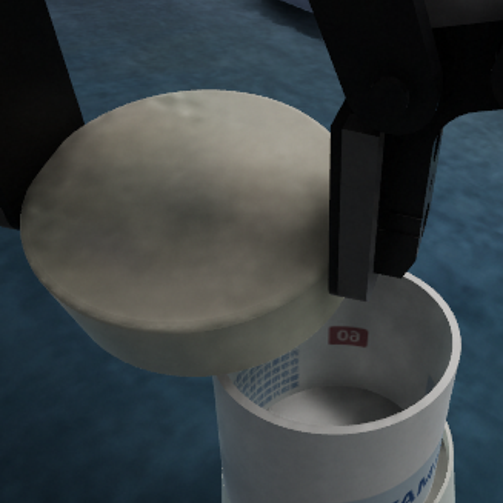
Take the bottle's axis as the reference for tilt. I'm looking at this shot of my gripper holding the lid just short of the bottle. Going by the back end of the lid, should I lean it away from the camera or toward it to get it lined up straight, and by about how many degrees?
Away from the camera, 15.9°
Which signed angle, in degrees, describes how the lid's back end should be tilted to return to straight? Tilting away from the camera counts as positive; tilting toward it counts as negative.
+15.9°
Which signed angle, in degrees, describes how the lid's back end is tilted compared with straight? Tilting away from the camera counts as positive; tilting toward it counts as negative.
-15.9°
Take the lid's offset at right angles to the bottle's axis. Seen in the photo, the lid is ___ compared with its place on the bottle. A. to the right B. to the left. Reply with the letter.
B
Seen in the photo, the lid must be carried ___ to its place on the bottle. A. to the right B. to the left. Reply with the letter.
A
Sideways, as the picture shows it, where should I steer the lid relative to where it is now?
Further right
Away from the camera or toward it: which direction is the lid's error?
Away from the camera.
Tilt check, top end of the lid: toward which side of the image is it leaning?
Left
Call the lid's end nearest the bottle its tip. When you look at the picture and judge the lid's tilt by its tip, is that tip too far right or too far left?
The tip is too far right.
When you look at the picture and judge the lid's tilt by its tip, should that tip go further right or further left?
The tip should go further left.
